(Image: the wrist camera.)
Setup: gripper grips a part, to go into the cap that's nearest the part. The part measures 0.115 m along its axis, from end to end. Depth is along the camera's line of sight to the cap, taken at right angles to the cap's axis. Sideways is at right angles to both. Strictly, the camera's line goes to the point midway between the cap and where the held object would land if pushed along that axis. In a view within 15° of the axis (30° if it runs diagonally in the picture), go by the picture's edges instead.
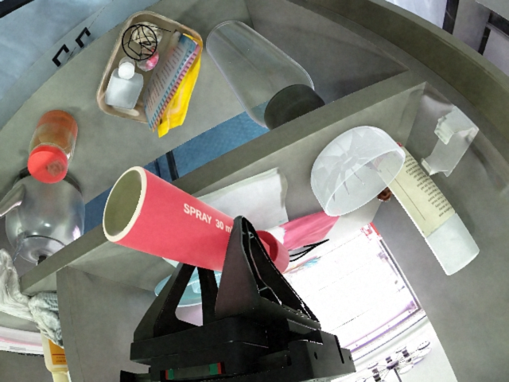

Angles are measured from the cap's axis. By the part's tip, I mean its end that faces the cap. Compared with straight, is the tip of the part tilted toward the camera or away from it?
The tip is tilted 6° toward the camera.

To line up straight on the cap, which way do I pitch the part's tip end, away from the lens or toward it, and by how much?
Away from the lens, 6°

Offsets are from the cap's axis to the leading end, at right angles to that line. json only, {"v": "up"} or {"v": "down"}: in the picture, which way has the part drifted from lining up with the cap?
{"v": "down"}

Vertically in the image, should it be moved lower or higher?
Higher

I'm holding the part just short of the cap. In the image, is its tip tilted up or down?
Up
